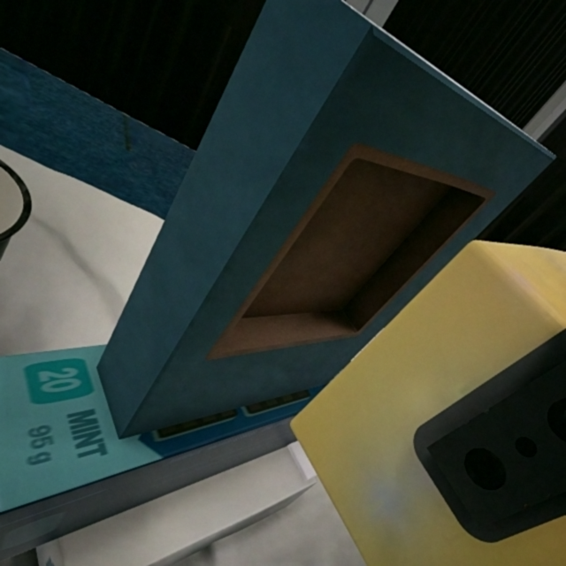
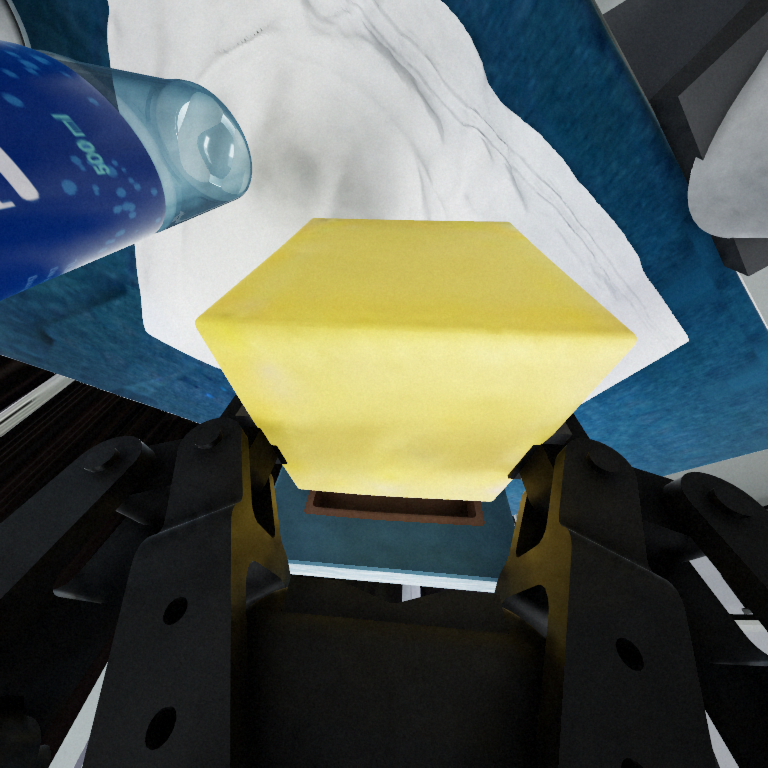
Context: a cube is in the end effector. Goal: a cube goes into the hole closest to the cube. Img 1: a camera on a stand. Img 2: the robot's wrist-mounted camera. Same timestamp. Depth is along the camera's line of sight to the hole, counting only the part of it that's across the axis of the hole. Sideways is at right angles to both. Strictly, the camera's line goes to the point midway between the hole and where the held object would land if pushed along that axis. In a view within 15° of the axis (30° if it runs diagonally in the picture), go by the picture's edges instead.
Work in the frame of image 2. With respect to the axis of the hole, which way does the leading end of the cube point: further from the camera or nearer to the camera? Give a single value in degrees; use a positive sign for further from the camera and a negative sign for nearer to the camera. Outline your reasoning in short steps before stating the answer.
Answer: If it were straight, the cube would be seen about 37° from end-on
It's seen about 37° from end-on
Its back end leans 37 - 37 = 0°
=> 0

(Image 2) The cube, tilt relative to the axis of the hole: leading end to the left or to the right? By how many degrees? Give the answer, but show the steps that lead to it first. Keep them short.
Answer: Leading end at (396, 418)
50 mm back along its center line: (402, 322)
If it were straight, that would be at (401, 322)
The difference has a component of 0.6 px to the right
At about 3.2 px/mm, that's 0.6 / 3.2 = 0.2 mm
Its back end leans asin(0.2 / 50) = 0° that way
=> 0°

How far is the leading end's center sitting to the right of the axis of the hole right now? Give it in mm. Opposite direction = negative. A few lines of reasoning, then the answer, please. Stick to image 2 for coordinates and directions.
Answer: Leading end at (396, 418), hole at (396, 441)
Gap along the axis ≈ 31.4 mm
Pushed straight in, it lands at (395, 453)
Its miss has a component of 0.5 px to the left
Scale that way ≈ 1.8 px/mm
Offset = 0.5 / 1.8 = 0.3 mm
=> -0.3

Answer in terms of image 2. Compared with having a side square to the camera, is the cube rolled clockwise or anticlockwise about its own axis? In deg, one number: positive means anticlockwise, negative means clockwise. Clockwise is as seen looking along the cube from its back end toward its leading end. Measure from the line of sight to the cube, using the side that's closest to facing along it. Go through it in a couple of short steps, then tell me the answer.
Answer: Across its leading end, its midline runs from (321, 414) to (474, 423)
Square to the camera, that would run from (321, 413) to (475, 423)
So it's rolled about 1° anticlockwise
=> 1

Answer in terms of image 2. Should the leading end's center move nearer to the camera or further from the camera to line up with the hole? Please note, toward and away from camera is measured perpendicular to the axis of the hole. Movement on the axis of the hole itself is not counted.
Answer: further

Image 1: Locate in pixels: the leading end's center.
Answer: (434, 332)

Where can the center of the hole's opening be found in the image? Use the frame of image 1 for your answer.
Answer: (357, 272)

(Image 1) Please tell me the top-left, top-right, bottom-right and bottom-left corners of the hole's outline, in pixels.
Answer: (356, 153), (487, 197), (357, 332), (215, 353)

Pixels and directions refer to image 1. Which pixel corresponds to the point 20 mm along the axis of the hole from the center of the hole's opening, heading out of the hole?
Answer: (393, 318)

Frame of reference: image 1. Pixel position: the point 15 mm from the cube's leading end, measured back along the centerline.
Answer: (470, 376)

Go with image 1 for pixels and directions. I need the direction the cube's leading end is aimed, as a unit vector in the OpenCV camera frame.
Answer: [-0.47, -0.73, 0.49]

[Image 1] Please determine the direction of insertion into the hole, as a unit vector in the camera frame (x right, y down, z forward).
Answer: [-0.47, -0.73, 0.49]

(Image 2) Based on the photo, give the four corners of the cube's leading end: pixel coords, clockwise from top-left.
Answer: (336, 364), (463, 370), (493, 505), (297, 491)

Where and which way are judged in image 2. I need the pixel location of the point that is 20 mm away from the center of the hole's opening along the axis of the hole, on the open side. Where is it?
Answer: (397, 420)

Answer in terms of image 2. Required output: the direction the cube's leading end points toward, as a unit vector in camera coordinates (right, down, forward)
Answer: [0.00, 0.70, 0.71]

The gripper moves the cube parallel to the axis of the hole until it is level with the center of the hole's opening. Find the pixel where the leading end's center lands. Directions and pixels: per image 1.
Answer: (371, 256)
